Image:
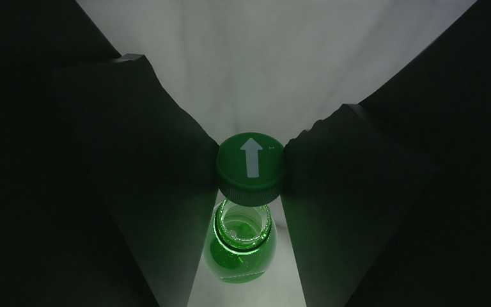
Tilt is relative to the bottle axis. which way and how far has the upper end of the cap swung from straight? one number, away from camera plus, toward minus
+8.2°
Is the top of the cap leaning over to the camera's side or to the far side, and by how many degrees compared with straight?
To the far side, 8.2 degrees.
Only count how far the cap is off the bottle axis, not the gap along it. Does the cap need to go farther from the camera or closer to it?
Closer to the camera, by 12 mm.
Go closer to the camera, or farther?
Closer.
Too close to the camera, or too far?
Too far.
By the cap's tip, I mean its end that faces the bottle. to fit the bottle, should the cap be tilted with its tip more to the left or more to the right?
left
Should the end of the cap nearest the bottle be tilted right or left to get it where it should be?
left
